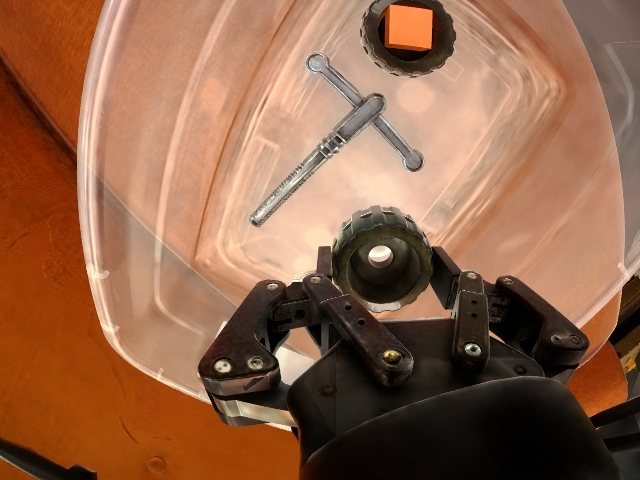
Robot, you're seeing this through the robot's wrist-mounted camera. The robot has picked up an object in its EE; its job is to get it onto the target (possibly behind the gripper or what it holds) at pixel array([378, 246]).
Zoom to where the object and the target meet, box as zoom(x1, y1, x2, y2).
zoom(310, 180, 440, 310)
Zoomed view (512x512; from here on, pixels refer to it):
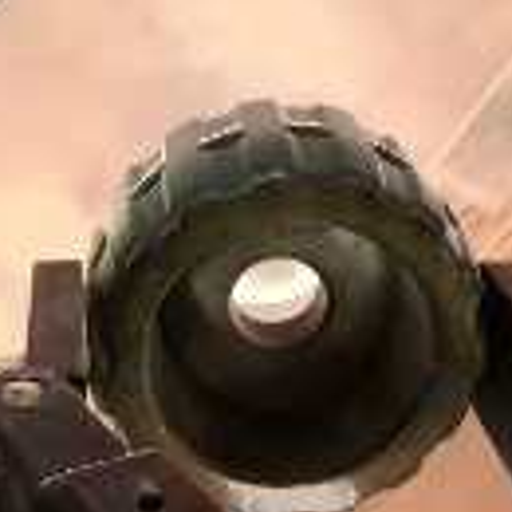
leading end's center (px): (272, 278)
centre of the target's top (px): (270, 260)
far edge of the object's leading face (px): (301, 433)
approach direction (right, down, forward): [0.07, -0.53, 0.84]
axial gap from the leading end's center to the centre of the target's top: 19.4 mm
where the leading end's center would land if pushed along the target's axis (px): (260, 216)
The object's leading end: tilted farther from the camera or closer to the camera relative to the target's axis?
farther
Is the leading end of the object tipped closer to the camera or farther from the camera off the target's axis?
farther
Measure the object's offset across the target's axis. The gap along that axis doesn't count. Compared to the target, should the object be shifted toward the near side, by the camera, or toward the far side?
Toward the far side, 9.7 mm.
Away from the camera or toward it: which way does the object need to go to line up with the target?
away
